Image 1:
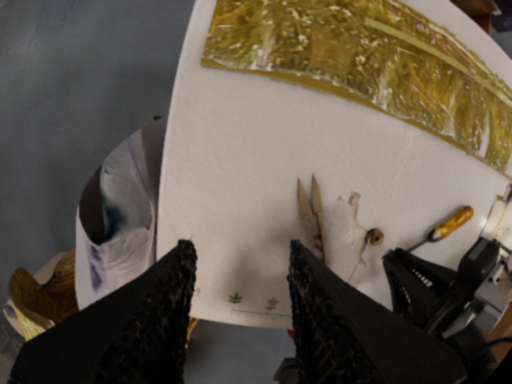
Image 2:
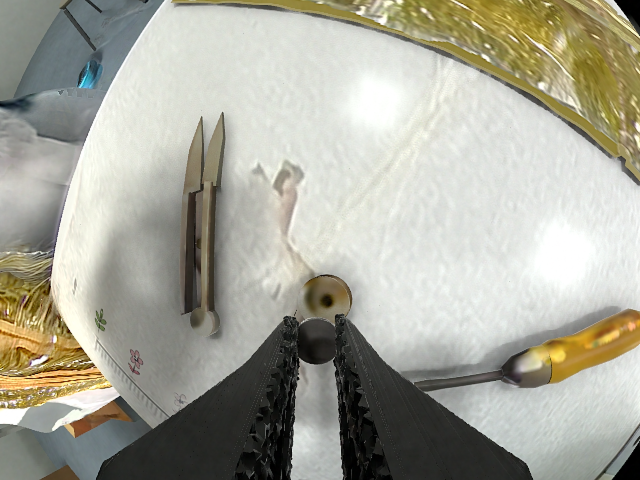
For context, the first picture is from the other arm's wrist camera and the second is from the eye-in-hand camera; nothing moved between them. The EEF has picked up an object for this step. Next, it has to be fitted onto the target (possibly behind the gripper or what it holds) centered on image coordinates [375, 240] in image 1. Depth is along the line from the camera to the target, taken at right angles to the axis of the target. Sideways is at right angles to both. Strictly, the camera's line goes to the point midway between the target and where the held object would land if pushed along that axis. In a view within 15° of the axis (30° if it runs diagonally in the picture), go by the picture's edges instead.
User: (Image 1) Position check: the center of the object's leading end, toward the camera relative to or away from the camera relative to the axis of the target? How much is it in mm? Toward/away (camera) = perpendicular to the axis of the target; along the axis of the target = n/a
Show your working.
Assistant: Image 1: leading end at (388, 255), target at (375, 240)
Image 2: leading end at (316, 339), target at (323, 302)
Let g be the gap along the axis, d the offset away from image 1's camera, and s the offset downward in image 1
s ≈ 1.1 mm
In image 1 it looks 23.8 mm out along the axis: 0.69 g + 0.72 d = 23.8
In image 2 it looks 8.6 mm across the axis (down is positive): 0.98 d - 0.2 s = 8.6
Solving: g = 25.1 mm, d = 9.0 mm
So: away, 9.0 mm
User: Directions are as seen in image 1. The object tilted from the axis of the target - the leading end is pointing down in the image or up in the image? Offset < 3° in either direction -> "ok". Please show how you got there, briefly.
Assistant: Leading end at (388, 255)
10 mm back along its center line: (394, 259)
If it were straight, that would be at (392, 260)
The difference has a component of 2.3 px up in the image
At about 0.9 px/mm, that's 2.3 / 0.9 = 2.6 mm
Its rear end leans asin(2.6 / 10) = 15° that way, so its leading end points down in the image
So: down
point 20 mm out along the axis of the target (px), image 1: (383, 248)
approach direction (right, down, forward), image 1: [-0.04, -0.34, 0.94]
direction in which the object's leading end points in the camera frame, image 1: [-0.25, -0.18, 0.95]
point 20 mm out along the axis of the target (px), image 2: (310, 313)
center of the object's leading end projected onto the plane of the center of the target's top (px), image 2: (331, 321)
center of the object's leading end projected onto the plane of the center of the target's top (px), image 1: (378, 244)
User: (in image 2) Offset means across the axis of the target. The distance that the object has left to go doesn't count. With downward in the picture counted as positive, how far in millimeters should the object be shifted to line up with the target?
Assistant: -8.4 mm
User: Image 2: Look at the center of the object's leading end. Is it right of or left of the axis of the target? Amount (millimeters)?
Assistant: right, 3.6 mm
